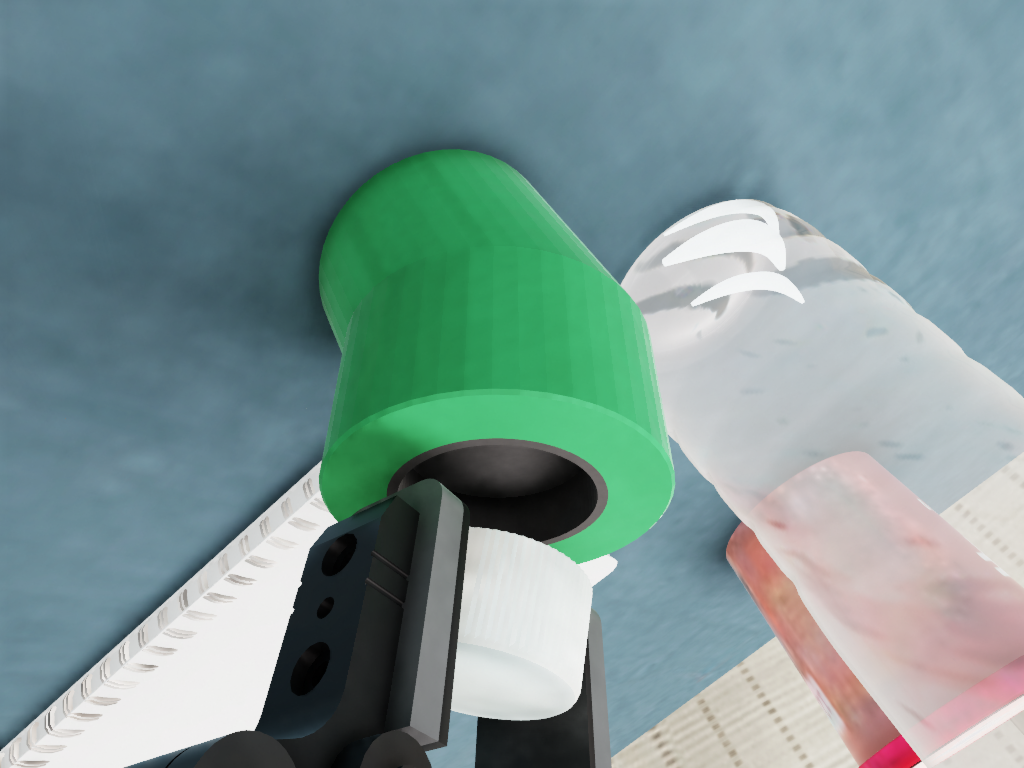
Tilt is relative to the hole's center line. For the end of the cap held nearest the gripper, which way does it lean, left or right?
left
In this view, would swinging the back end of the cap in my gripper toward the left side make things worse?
Yes
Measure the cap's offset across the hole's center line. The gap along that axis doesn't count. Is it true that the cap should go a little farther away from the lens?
No
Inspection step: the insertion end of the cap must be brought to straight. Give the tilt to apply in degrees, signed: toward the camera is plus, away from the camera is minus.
2°
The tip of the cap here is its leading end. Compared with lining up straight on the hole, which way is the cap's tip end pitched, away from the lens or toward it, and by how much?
Away from the lens, 2°
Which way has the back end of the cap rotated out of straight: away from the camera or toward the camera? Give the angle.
Toward the camera, 2°
